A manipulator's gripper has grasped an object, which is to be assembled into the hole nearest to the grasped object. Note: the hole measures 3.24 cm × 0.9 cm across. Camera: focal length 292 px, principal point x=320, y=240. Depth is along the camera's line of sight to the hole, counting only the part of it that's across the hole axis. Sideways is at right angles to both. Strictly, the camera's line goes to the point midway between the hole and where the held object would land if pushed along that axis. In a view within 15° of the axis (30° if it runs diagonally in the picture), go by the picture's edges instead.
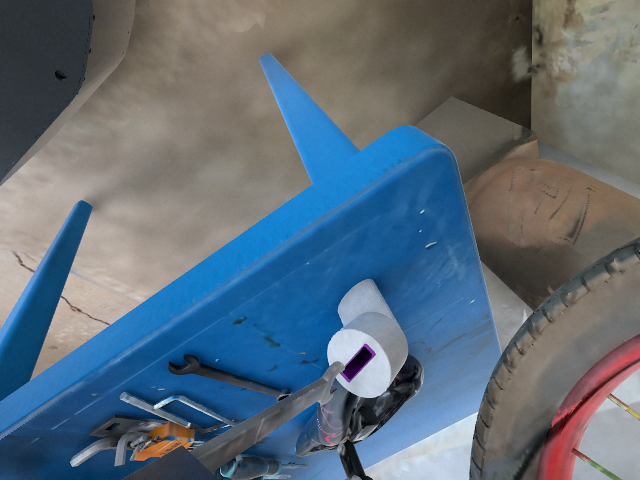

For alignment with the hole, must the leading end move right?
Yes
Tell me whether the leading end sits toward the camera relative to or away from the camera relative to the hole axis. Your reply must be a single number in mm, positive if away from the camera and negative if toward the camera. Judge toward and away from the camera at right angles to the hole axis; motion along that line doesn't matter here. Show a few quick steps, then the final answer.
Leading end at x=338, y=377, hole at x=356, y=363
Gap along the axis ≈ 17.7 mm
Pushed straight in, it lands at x=350, y=365
Its miss has a component of 6.1 px away from the camera
Scale that way ≈ 1.04 px/mm
Offset = 6.1 / 1.04 = 5.9 mm
Final answer: 5.9
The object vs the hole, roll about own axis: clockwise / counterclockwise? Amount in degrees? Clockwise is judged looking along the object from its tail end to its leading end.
Counterclockwise, 21°
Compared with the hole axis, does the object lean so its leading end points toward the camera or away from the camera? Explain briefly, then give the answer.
Leading end at x=338, y=377
50 mm back along its center line: x=300, y=400
If it were straight, that would be at x=293, y=424
The difference has a component of 16.4 px toward the camera
At about 1.18 px/mm, that's 16.4 / 1.18 = 13.9 mm
Its tail end leans asin(13.9 / 50) = 16° that way, so its leading end points away from the camera
Final answer: Away
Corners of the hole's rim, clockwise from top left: x=364, y=345, x=373, y=355, x=349, y=380, x=341, y=371
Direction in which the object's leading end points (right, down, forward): [0.47, 0.15, 0.87]
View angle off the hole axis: 40°
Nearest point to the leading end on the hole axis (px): x=345, y=376
